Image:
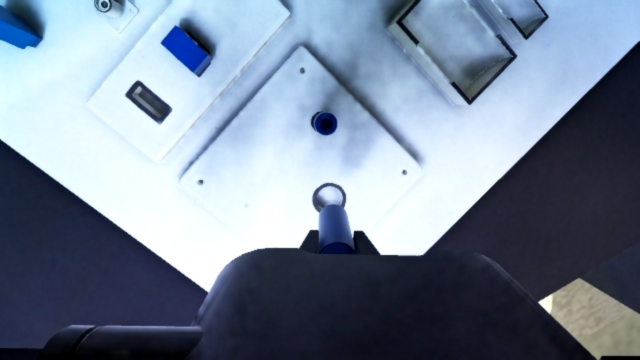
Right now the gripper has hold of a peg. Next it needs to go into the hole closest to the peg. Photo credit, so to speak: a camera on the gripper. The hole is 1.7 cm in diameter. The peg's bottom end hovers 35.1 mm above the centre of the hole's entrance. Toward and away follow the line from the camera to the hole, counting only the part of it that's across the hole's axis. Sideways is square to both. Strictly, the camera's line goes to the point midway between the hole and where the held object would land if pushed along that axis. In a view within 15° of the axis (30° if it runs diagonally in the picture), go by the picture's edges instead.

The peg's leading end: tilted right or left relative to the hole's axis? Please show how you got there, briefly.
Leading end at (333, 217)
30 mm back along its center line: (335, 240)
If it were straight, that would be at (342, 239)
The difference has a component of 7.5 px left
At about 2.17 px/mm, that's 7.5 / 2.17 = 3.5 mm
Its rear end leans asin(3.5 / 30) = 7° that way, so its leading end points right
Answer: Right
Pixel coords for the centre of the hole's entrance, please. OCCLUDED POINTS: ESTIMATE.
(329, 199)
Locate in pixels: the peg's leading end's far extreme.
(339, 230)
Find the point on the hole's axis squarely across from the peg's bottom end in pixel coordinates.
(338, 217)
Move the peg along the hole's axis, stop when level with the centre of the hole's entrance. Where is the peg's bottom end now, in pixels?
(325, 200)
